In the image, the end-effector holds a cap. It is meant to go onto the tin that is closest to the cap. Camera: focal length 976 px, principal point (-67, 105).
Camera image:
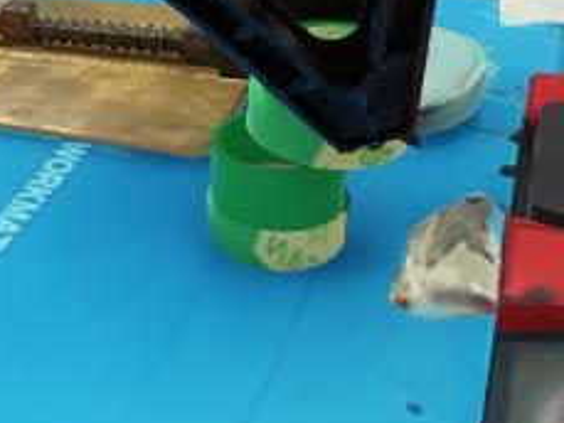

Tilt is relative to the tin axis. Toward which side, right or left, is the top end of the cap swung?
right
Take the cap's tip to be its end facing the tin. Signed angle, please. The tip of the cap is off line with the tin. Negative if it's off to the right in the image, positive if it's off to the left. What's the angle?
4°
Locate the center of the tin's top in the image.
(278, 138)
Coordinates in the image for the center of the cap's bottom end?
(326, 127)
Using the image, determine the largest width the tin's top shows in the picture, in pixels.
138
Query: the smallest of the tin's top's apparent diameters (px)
66
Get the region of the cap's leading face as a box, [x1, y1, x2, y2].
[246, 90, 409, 169]
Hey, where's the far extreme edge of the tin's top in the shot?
(280, 107)
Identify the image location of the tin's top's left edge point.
(210, 135)
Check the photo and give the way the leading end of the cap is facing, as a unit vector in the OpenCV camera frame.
[0.09, 0.86, 0.50]
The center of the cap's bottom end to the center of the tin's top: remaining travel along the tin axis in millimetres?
3.2 mm
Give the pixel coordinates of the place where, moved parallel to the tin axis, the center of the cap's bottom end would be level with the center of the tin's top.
(325, 141)
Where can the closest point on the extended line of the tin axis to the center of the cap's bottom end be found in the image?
(278, 124)
